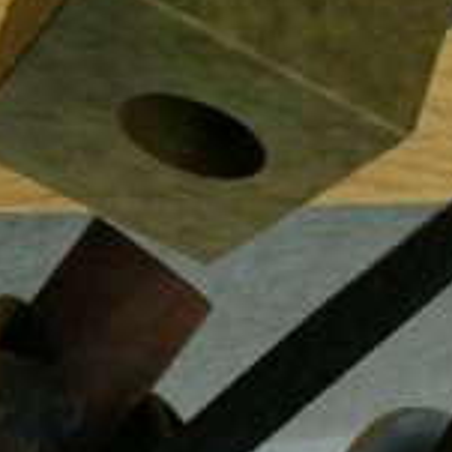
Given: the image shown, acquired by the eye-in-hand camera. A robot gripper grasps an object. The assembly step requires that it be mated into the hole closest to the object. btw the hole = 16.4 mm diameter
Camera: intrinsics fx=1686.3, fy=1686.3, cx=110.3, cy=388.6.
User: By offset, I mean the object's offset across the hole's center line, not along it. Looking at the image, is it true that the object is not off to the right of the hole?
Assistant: No
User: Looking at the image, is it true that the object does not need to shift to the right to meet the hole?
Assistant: Yes
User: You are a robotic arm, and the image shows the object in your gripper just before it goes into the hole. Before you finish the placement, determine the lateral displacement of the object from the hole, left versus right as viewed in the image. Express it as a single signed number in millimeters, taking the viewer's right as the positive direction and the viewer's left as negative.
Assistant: +1.0 mm
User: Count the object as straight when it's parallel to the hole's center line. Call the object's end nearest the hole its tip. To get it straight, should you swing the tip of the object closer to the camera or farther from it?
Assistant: farther
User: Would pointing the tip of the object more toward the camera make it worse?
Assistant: Yes
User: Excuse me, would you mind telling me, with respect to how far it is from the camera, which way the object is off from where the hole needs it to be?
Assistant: Too near the camera
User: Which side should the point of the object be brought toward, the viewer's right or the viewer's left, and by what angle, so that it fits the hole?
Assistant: The viewer's left, 17°
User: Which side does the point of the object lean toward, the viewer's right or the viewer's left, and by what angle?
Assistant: The viewer's right, 17°
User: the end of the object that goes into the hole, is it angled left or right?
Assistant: right
